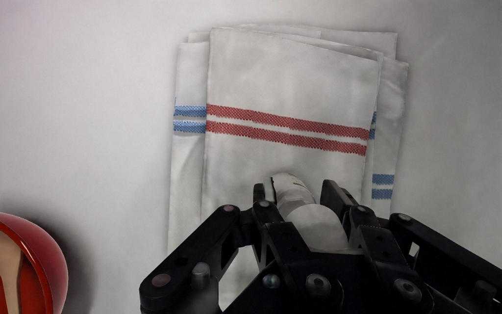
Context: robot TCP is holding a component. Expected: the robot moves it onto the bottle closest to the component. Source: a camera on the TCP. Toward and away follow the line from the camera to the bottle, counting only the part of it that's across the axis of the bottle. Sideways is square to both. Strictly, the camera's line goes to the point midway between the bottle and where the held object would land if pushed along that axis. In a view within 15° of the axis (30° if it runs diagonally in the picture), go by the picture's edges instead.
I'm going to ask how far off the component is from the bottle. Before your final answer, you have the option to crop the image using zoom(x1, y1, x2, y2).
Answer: zoom(240, 160, 360, 280)
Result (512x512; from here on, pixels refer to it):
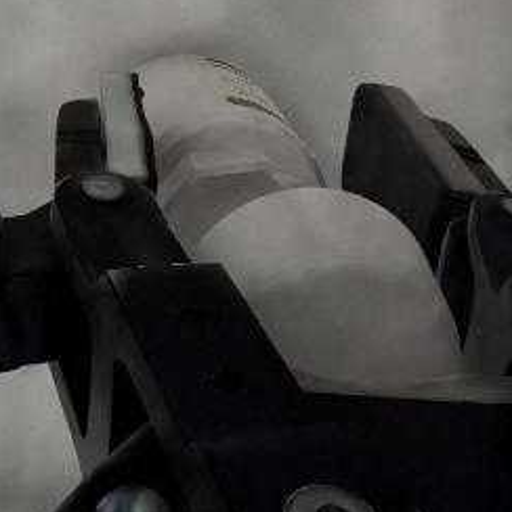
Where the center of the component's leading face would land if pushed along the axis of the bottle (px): [254, 239]
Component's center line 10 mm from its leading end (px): [323, 359]
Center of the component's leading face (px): [301, 315]
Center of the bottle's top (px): [239, 247]
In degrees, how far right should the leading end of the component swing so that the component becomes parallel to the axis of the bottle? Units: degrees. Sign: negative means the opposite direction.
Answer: -4
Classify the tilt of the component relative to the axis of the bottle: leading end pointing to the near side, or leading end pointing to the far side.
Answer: Near side
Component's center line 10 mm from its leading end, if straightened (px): [323, 349]
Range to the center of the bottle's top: 16.3 cm
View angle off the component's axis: 31°
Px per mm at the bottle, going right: 6.5
